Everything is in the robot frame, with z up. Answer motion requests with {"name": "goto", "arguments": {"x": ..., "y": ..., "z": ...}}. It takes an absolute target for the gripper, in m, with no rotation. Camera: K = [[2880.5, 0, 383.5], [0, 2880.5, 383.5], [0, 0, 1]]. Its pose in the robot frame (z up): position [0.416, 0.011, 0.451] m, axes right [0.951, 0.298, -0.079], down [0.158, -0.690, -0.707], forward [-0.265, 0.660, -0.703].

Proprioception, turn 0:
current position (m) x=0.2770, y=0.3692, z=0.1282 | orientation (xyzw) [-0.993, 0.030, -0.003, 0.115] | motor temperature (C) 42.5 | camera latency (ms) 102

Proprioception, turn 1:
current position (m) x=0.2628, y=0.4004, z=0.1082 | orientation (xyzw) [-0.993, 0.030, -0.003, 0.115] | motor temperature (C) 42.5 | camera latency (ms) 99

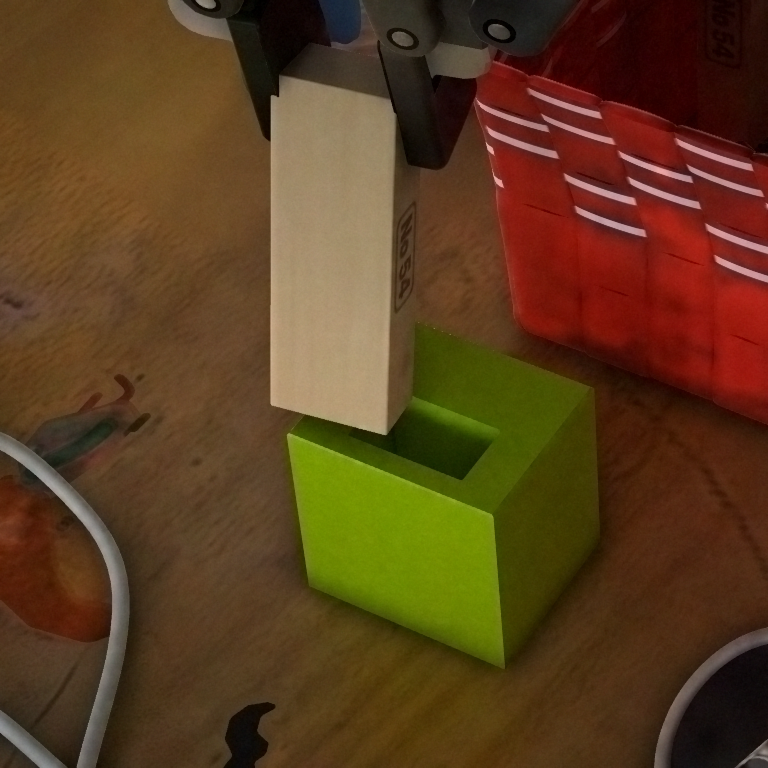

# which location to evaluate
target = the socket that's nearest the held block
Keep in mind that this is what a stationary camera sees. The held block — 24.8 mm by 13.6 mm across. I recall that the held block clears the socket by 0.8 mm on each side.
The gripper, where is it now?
x=0.2628, y=0.4004, z=0.1082
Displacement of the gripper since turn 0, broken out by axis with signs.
x=-0.0142, y=0.0312, z=-0.0200
